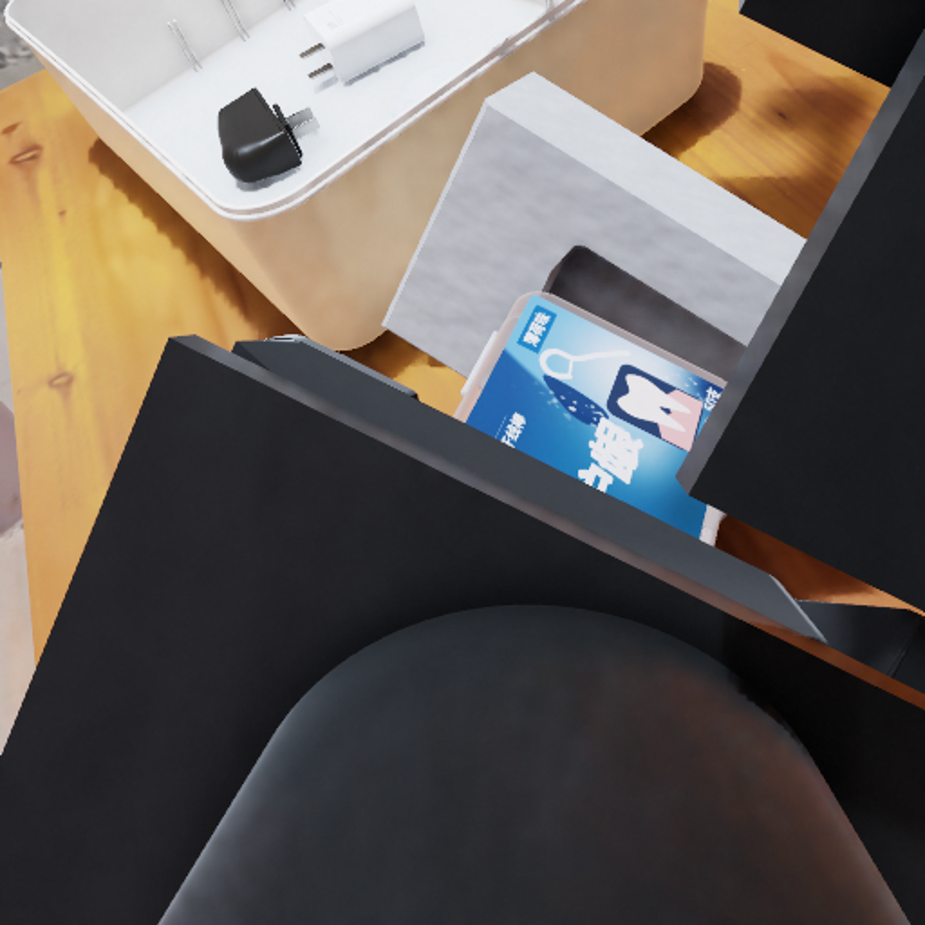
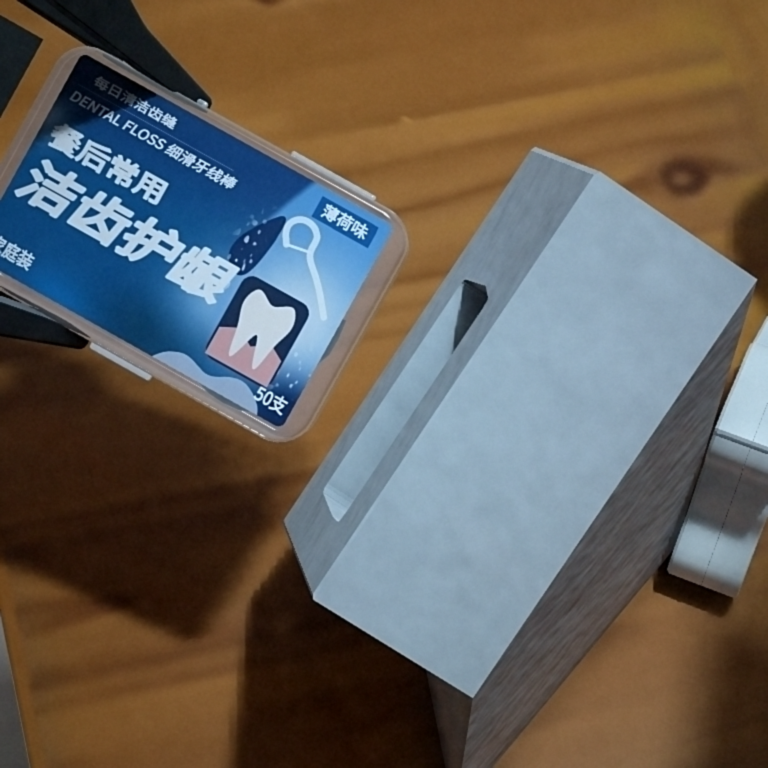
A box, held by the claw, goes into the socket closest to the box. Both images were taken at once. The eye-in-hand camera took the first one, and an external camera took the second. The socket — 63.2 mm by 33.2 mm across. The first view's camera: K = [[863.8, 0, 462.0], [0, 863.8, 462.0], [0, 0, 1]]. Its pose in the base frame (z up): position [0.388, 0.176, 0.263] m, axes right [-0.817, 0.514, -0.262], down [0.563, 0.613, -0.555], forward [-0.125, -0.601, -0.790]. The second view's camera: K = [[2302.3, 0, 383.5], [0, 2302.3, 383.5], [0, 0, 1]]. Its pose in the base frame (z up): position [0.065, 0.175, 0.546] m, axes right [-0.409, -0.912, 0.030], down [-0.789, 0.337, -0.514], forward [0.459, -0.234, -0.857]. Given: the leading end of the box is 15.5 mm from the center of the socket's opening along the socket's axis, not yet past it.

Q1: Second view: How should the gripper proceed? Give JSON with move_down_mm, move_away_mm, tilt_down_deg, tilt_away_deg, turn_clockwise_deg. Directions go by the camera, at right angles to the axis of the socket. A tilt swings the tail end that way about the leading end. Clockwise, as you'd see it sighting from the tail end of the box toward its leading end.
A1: {"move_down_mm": 5.2, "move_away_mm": -0.8, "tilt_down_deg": -4, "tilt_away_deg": -14, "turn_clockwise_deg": 3}
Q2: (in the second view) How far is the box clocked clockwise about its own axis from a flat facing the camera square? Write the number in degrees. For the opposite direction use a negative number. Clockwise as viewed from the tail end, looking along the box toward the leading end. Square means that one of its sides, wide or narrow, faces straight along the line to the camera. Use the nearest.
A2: 1
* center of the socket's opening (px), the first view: (642, 354)
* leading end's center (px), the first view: (612, 372)
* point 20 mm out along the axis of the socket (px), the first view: (629, 388)
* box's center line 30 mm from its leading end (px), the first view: (580, 457)
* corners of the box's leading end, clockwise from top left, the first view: (540, 284), (736, 380), (676, 452), (500, 365)
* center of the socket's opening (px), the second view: (404, 395)
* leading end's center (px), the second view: (360, 340)
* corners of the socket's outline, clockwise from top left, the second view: (467, 273), (493, 292), (337, 525), (321, 492)
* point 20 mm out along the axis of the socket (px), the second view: (332, 349)
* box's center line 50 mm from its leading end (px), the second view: (171, 237)
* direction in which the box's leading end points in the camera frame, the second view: [0.88, 0.48, -0.04]
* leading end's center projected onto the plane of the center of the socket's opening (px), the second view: (415, 376)
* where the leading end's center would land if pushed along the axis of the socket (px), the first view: (623, 347)
